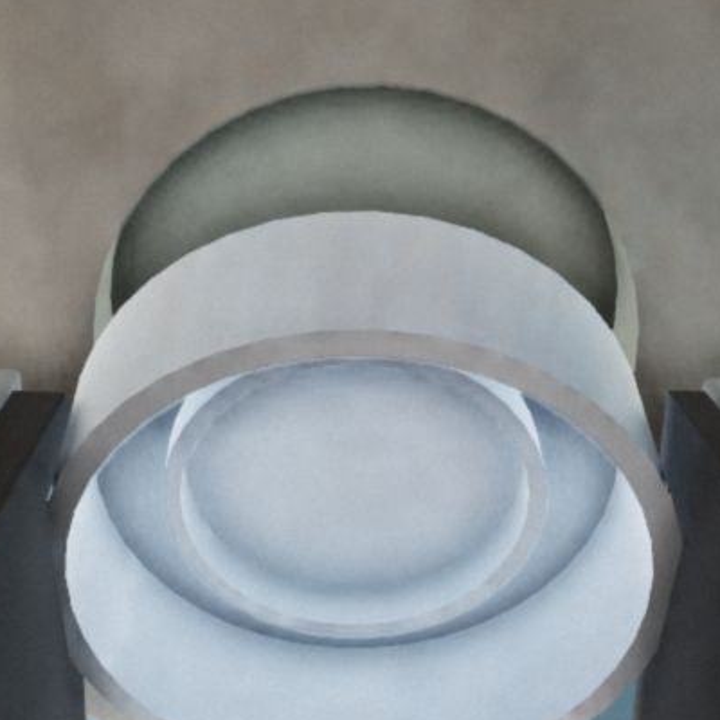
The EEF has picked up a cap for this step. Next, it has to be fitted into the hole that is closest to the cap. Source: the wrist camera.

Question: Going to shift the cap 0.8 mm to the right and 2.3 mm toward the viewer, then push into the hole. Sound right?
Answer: Not yet. Swing the cap's tail end 10° toward the viewer, pivoting on its leading end. Then make that move, and guide it straight in.
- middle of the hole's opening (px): (361, 352)
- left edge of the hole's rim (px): (94, 359)
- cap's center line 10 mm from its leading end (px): (353, 565)
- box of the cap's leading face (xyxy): [73, 201, 638, 640]
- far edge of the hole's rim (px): (366, 577)
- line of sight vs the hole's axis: 25°
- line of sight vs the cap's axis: 39°
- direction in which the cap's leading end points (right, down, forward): [0.06, -0.60, 0.80]
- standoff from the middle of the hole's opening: 8.9 mm
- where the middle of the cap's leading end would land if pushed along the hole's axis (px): (350, 384)
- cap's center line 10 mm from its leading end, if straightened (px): (353, 539)
